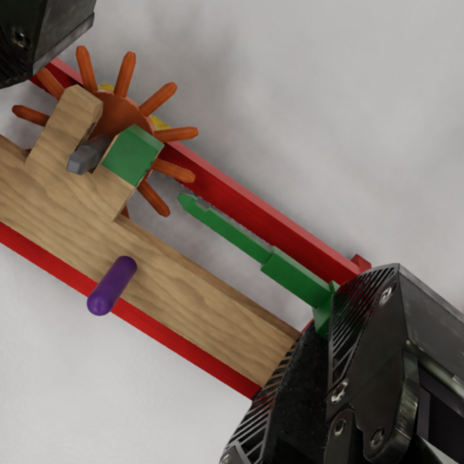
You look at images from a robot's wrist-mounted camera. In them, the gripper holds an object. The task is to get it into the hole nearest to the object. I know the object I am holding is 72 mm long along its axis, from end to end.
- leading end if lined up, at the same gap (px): [181, 190]
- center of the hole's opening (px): [148, 168]
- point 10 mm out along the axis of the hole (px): [173, 185]
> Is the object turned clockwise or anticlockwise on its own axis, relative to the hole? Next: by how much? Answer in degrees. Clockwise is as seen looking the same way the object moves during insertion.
Can't tell exactly from this view: somewhere between 24 degrees clockwise and 8 degrees anticlockwise. I'd look again from closer, or from another side.
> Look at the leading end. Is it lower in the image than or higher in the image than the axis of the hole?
lower
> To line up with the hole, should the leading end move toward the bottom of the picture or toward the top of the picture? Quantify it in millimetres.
1.9 mm up
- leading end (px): [178, 195]
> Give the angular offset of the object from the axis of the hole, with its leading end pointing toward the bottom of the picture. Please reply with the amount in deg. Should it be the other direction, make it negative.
-2
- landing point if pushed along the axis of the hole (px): [144, 172]
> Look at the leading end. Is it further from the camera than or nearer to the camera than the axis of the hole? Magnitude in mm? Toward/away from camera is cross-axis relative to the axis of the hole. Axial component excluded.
Unclear from this view: probably between 19.0 mm nearer and 6.0 mm further. I'd look again from closer, or from another side.
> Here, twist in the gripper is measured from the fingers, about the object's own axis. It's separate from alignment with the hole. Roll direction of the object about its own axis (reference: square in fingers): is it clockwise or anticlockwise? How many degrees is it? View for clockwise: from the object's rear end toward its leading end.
Hard to tell from this view: somewhere between 26 degrees clockwise and 6 degrees anticlockwise. I'd look again from closer, or from another side.
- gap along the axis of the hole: 13.2 mm
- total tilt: 2 degrees
